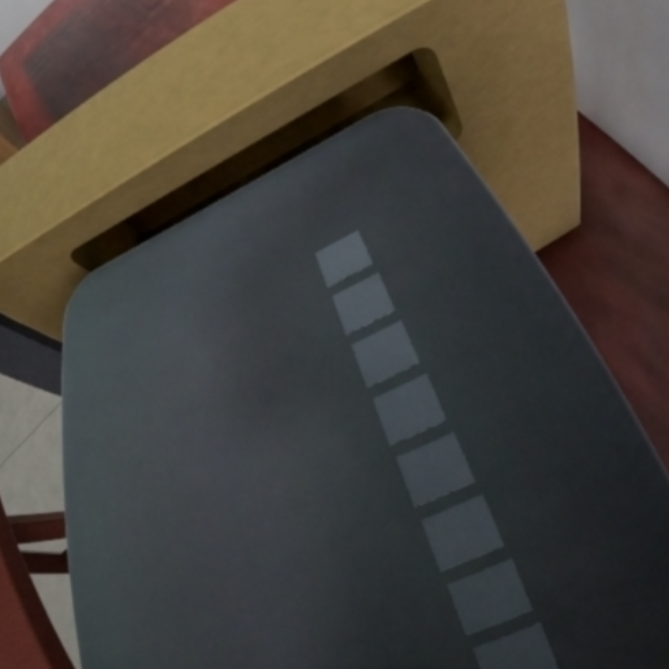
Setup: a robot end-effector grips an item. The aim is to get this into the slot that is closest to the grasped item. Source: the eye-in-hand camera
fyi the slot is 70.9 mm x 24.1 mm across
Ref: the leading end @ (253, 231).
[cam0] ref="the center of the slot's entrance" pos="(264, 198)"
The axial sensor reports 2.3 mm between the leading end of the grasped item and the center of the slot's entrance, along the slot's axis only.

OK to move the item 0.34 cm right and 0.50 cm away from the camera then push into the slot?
No. That move goes the wrong way. Tilt the item's back end 4° away from the camera, pivoting on its leading end. Move the item 0.34 cm right and 0.50 cm toward the camera. Then slide it straight in.
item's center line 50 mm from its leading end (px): (334, 522)
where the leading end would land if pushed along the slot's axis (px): (250, 220)
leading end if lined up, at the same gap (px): (267, 208)
